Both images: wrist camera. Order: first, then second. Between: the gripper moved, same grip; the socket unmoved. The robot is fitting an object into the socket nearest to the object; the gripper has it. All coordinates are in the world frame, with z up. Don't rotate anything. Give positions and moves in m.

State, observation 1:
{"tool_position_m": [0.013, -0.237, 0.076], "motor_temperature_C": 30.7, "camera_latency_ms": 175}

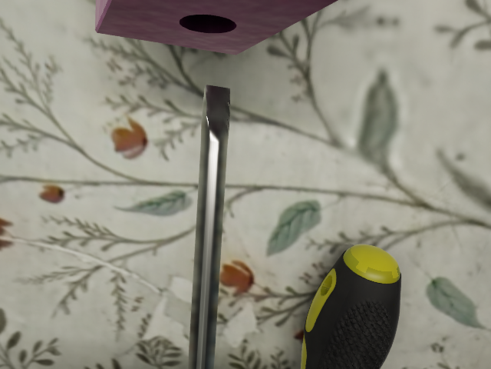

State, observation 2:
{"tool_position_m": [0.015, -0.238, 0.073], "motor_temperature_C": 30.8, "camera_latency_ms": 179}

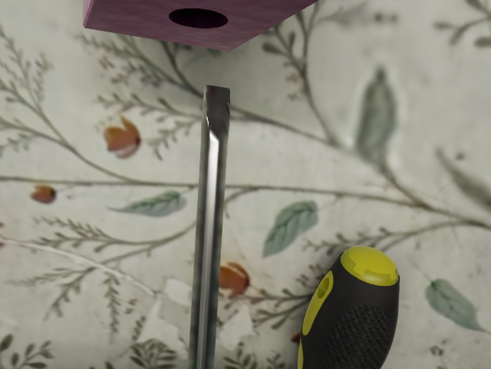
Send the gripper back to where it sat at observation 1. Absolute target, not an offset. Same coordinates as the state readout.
[0.013, -0.237, 0.076]
